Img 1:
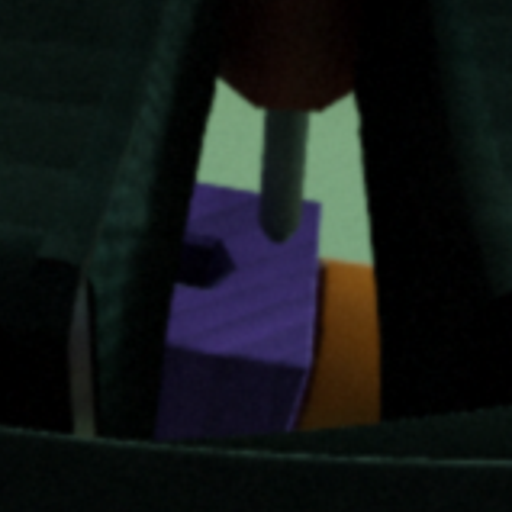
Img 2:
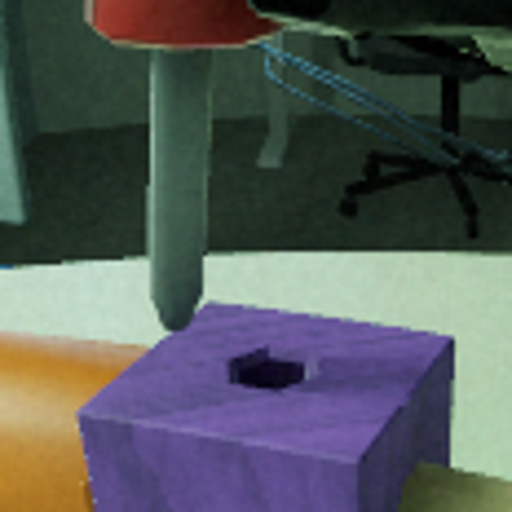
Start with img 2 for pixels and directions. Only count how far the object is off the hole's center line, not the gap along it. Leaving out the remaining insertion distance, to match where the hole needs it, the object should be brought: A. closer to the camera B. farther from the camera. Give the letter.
A
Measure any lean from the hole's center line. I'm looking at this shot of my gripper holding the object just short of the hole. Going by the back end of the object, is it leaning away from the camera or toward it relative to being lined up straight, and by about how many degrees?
Toward the camera, 2°
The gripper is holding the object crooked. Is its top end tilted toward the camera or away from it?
toward
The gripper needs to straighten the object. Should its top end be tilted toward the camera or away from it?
away
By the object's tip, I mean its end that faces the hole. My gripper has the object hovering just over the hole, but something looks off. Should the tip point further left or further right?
Further right.
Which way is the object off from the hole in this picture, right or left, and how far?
Left, 7.5 mm
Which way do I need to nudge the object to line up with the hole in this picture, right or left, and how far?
Right, 7.5 mm
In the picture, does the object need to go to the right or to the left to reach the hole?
It needs to go to the right.
